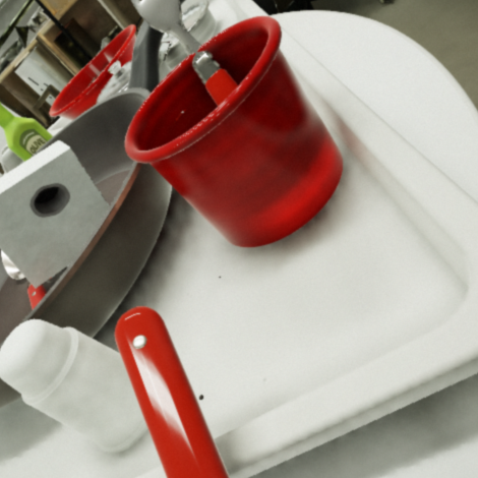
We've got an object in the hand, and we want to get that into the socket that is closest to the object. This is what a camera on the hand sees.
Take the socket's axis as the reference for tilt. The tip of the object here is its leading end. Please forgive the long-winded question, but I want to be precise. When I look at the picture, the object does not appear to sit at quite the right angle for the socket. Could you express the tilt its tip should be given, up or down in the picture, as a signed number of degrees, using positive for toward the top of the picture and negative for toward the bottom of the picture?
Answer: -22°
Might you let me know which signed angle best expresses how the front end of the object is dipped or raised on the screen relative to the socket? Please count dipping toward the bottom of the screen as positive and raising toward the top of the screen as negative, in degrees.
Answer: -22°
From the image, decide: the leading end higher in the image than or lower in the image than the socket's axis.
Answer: higher
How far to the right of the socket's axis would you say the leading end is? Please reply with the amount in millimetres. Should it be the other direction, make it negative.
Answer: 0
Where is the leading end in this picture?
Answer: (131, 311)
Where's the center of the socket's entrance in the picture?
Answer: (50, 200)
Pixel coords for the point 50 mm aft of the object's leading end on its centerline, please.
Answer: (184, 441)
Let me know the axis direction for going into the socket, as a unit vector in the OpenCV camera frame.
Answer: [-0.43, -0.34, 0.84]
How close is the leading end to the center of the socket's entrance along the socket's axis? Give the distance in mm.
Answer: Unclear from this far: about 181 to 216 mm. A closer look would help.
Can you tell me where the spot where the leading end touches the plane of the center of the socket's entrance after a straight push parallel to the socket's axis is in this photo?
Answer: (49, 196)
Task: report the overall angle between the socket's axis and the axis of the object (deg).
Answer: 22 degrees
